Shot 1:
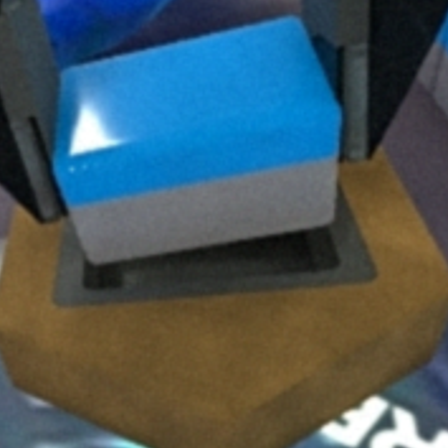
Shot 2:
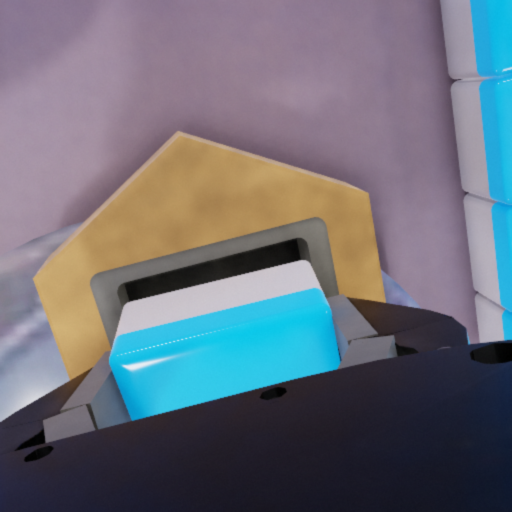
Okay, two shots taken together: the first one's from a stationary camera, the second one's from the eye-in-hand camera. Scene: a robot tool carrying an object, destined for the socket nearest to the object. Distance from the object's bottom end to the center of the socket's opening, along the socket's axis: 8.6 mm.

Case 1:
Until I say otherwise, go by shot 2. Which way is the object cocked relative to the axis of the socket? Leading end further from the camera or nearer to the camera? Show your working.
If it were straight, the object would be seen about 25° from end-on
It's seen about 31° from end-on
Its tail end leans 31 - 25 = 6° further from the camera, so its leading end points nearer to the camera
=> nearer
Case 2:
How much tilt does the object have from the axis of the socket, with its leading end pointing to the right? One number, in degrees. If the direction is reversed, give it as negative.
+5
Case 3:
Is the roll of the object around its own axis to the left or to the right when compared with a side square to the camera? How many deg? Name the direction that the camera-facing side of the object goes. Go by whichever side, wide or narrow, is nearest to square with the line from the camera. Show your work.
Across its leading end, its midline runs from (141, 358) to (320, 314)
Square to the camera, that would run from (138, 345) to (322, 327)
So it's rolled about 9° to the left
=> left, 9 deg
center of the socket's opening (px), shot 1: (201, 221)
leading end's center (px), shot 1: (199, 191)
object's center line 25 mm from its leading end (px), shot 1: (183, 94)
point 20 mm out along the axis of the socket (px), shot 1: (198, 146)
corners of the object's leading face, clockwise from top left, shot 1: (92, 163), (298, 121), (336, 227), (89, 269)
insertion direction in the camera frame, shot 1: [0.14, 0.70, 0.70]
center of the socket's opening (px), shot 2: (228, 324)
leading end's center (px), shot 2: (231, 336)
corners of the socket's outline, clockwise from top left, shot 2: (114, 285), (305, 235), (330, 359), (154, 409)
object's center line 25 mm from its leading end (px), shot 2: (236, 391)
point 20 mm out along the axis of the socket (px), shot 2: (236, 354)
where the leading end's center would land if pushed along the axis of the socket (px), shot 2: (227, 324)
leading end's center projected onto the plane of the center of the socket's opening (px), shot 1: (200, 221)
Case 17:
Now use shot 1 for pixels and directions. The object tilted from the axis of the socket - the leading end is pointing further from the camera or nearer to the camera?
further
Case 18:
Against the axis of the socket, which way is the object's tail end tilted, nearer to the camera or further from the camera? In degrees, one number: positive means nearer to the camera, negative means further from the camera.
+6
